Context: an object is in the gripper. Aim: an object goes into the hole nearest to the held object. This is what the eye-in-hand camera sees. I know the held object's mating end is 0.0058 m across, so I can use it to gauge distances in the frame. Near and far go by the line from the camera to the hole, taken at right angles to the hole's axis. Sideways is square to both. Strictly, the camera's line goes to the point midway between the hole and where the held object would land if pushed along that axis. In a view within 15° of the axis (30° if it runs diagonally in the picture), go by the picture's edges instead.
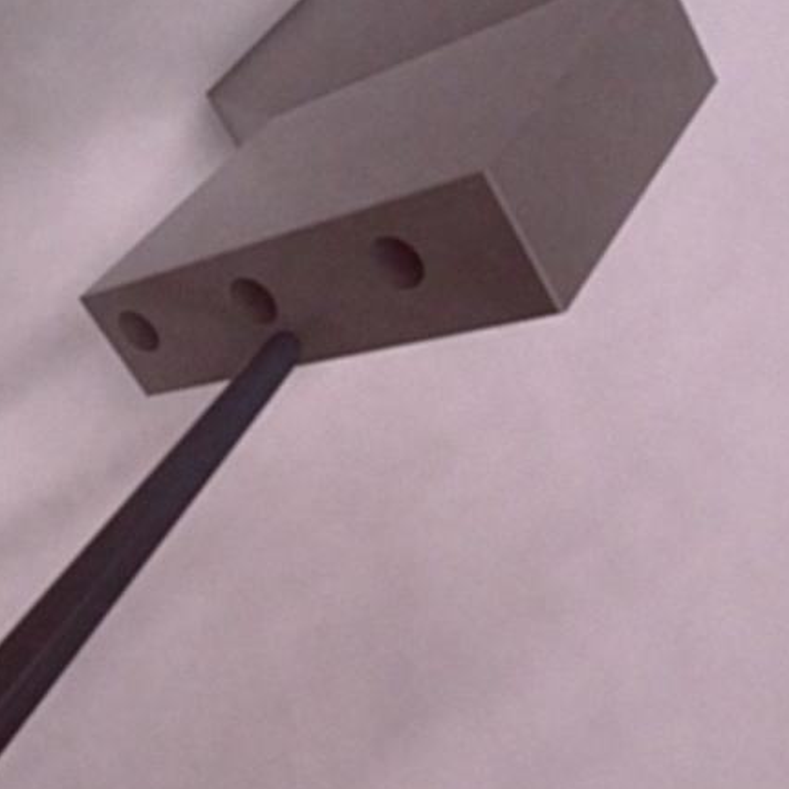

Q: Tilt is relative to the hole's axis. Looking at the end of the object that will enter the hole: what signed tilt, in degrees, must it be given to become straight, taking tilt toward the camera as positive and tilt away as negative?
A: -5°

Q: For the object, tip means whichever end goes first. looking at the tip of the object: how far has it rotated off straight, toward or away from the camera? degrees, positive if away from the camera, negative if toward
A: -5°
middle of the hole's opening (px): (253, 301)
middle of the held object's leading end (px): (292, 338)
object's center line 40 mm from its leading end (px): (75, 604)
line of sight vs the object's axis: 55°
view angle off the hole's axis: 51°

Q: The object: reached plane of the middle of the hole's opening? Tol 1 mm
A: yes
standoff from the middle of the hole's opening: 0.6 mm
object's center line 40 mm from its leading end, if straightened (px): (76, 588)
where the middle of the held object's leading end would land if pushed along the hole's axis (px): (295, 335)
